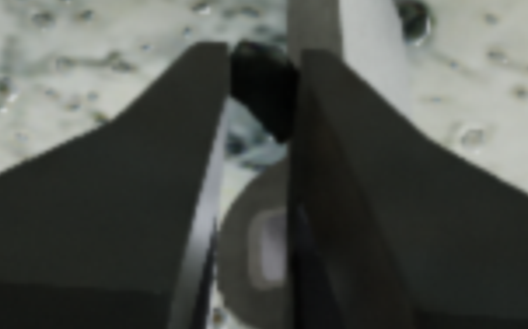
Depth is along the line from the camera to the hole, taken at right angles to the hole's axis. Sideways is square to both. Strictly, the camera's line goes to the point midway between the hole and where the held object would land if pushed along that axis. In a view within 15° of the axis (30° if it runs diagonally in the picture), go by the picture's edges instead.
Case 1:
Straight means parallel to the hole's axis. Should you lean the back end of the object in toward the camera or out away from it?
toward
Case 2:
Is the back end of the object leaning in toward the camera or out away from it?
away
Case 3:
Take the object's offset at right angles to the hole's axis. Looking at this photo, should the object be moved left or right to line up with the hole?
It should be moved left.
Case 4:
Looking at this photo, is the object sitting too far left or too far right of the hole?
It's sitting too far right.
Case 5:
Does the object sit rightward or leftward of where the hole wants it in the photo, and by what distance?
Rightward, 2 mm
